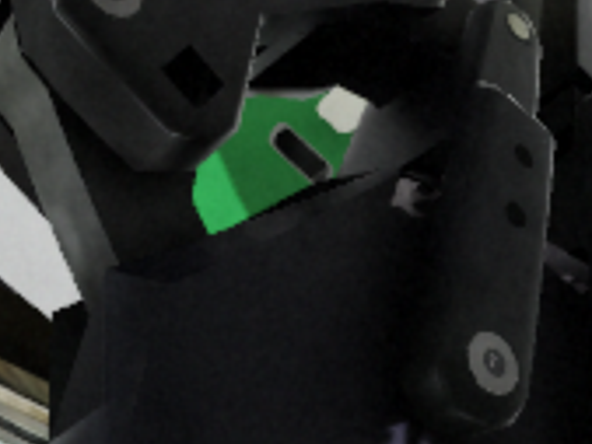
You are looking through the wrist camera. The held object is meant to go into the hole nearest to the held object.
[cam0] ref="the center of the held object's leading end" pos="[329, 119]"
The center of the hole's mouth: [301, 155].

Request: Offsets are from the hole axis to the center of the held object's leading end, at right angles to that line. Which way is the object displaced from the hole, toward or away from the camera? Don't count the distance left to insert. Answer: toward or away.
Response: away
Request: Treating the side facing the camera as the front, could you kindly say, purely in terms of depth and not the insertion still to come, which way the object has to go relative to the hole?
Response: Toward the front
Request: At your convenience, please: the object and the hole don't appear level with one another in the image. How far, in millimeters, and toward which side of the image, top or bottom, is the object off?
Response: Toward the top, 2.9 mm
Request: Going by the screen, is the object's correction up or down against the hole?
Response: The correction is down on the screen.
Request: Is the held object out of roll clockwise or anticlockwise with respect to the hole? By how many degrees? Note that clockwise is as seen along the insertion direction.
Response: 2.0° anticlockwise
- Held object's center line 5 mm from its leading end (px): [342, 110]
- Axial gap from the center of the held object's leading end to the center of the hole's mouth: 9.7 mm
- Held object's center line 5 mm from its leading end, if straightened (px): [342, 110]
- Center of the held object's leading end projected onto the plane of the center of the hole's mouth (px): [306, 137]
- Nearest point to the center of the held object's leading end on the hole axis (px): [325, 137]
